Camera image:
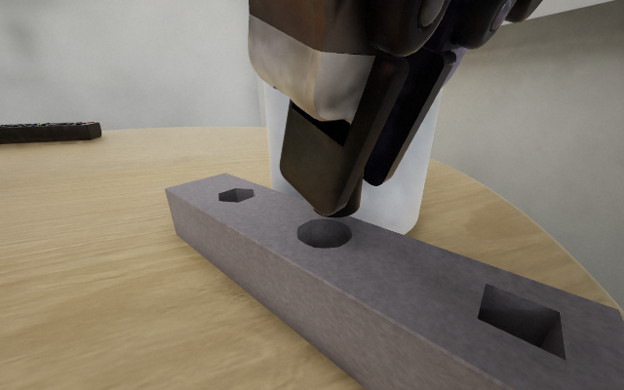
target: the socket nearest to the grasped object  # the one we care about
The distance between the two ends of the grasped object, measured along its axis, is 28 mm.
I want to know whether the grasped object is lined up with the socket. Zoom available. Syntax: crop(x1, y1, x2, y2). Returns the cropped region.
crop(260, 150, 390, 280)
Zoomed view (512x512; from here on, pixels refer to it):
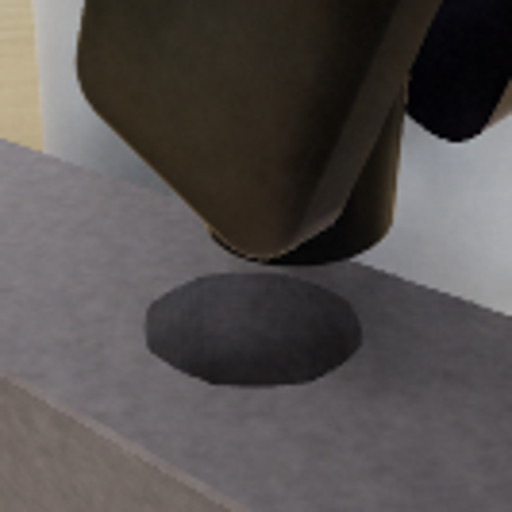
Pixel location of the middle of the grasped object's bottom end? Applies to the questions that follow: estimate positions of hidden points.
(298, 216)
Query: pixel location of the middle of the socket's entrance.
(252, 323)
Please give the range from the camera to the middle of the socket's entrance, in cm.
8.0 cm
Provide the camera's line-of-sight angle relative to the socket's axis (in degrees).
59°
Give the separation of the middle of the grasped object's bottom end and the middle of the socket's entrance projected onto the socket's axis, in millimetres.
8.8 mm
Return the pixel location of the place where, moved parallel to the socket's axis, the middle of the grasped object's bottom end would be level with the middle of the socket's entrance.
(294, 309)
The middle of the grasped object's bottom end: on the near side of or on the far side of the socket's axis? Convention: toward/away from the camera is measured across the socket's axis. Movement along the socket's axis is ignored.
Far side
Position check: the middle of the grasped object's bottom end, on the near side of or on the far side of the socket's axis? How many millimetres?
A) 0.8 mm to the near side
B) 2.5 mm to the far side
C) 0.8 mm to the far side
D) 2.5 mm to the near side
B
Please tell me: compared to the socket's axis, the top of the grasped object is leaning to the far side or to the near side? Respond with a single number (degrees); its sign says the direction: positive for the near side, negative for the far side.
+6
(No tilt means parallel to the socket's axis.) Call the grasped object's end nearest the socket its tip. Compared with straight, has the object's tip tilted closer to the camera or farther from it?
Farther from the camera.
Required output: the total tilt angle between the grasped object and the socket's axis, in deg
7°
